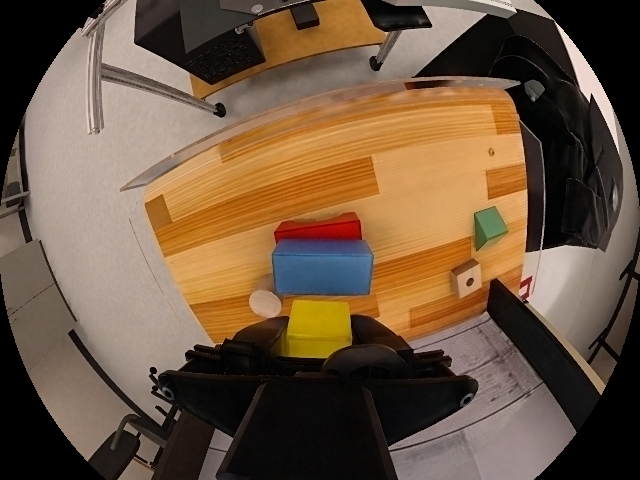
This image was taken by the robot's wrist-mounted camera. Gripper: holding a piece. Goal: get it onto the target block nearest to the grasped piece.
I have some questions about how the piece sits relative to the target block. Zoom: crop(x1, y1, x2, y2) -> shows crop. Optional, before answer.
crop(240, 220, 420, 400)
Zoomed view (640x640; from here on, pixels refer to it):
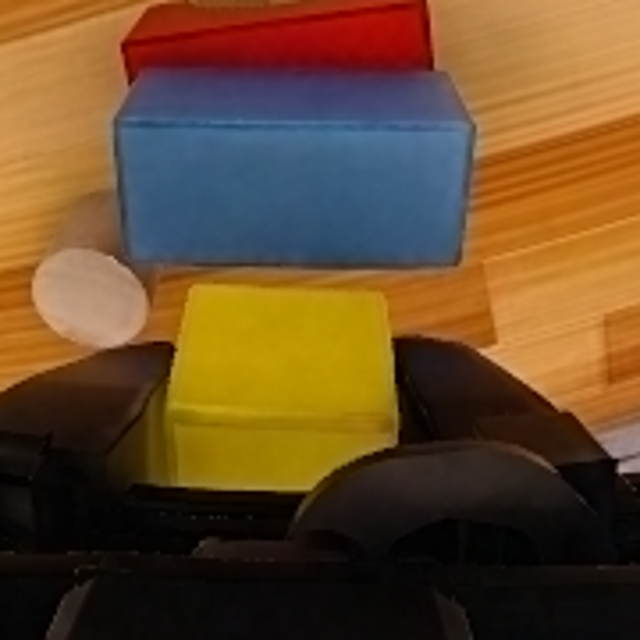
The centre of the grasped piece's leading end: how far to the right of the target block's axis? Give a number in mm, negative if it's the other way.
-0.4
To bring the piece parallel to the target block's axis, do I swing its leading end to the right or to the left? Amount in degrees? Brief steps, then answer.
Leading end at (284, 353)
20 mm back along its center line: (281, 440)
If it were straight, that would be at (280, 440)
The difference has a component of 0.7 px to the right
At about 7.01 px/mm, that's 0.7 / 7.01 = 0.1 mm
Its back end leans asin(0.1 / 20) = 0° that way
Final answer: 0 degrees
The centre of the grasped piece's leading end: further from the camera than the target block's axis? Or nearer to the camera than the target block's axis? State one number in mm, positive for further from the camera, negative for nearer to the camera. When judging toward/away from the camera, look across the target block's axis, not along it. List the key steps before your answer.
Leading end at (284, 353), target block at (292, 201)
Gap along the axis ≈ 14.8 mm
Pushed straight on, it lands at (286, 301)
Its miss has a component of 100.3 px further from the camera
Scale that way ≈ 4.85 px/mm
Offset = 100.3 / 4.85 = 20.7 mm
Final answer: 20.7
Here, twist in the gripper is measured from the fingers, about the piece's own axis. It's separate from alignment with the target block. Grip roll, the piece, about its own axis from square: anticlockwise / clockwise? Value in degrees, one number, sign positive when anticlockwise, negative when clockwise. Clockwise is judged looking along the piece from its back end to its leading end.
-2
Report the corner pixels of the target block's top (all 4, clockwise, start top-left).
(108, 119), (479, 123), (462, 271), (123, 266)
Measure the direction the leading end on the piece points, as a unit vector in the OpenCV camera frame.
[0.02, -0.33, 0.94]
